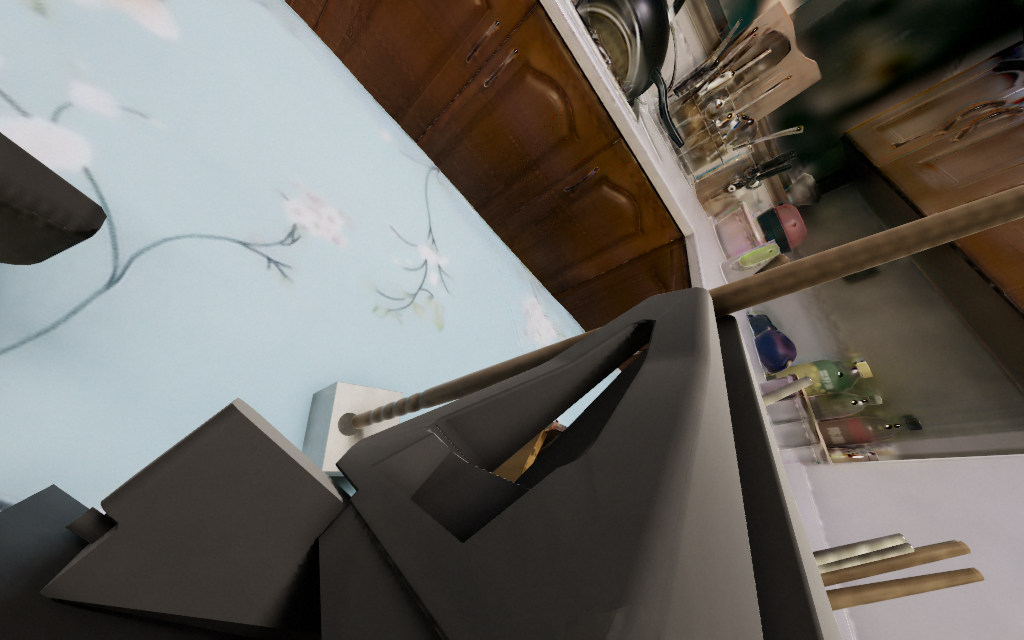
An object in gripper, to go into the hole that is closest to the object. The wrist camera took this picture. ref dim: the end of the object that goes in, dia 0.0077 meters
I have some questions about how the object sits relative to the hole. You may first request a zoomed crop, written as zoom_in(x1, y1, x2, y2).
zoom_in(310, 370, 410, 470)
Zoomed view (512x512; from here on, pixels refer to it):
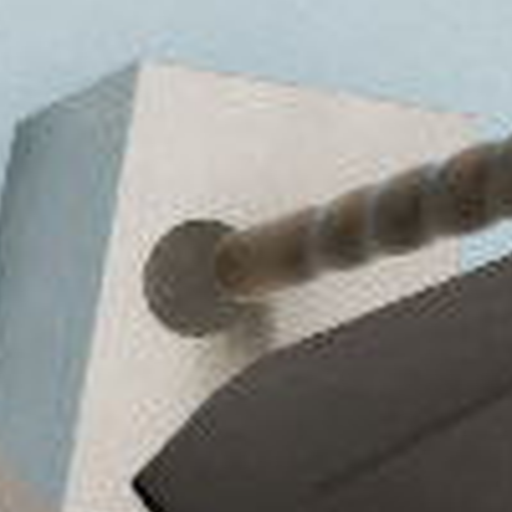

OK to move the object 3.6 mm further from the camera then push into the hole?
No. That move goes the wrong way. Shift the object 3.6 mm nearer to the camera. Then guide it straight in.
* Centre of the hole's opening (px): (201, 277)
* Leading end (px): (245, 265)
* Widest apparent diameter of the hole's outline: 123 px
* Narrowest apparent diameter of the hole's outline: 114 px
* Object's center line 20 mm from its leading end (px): (335, 235)
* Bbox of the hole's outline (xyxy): [141, 217, 259, 337]
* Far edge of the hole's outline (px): (257, 258)
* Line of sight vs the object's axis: 25 degrees
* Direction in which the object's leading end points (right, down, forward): [-0.71, 0.33, 0.62]
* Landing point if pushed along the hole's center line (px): (235, 268)
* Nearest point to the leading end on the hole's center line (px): (211, 273)
